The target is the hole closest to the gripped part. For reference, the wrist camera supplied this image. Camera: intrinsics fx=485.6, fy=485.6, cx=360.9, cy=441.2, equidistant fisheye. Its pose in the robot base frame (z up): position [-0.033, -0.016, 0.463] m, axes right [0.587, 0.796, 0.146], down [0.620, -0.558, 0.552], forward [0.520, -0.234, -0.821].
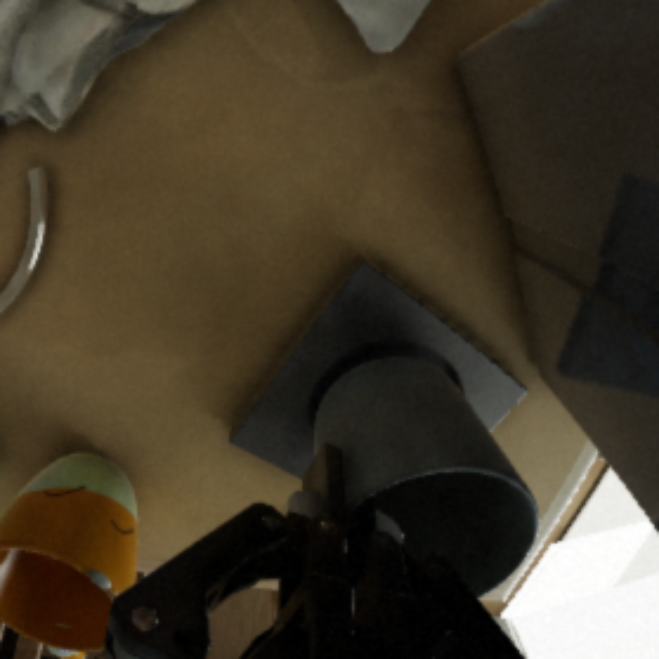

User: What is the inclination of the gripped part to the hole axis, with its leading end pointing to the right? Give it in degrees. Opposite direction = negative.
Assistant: +1
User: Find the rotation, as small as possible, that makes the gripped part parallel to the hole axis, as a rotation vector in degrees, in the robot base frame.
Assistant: [-2, -2, 0]
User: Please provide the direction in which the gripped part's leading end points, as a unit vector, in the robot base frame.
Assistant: [-0.04, 0.04, -1.00]
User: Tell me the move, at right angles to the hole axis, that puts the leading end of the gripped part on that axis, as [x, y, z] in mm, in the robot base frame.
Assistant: [-0.1, 0.6, 0.0]
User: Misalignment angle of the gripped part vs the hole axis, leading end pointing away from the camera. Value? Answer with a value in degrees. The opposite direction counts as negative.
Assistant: -3
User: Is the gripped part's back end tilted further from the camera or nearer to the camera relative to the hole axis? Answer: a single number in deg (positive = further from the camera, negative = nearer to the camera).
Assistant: +3
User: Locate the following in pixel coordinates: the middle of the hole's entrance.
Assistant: [388, 415]
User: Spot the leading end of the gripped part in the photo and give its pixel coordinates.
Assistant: [390, 423]
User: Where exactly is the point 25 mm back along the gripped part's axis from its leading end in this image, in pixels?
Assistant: [400, 453]
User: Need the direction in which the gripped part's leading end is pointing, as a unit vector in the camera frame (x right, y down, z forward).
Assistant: [-0.14, -0.59, 0.79]
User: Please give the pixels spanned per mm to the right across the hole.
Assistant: 1.9
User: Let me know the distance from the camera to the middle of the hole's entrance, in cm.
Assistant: 25.7 cm
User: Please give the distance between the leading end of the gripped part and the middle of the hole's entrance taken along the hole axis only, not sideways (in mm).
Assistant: 7.7 mm
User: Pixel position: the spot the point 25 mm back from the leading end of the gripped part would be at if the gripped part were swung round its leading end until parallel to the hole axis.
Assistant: [400, 450]
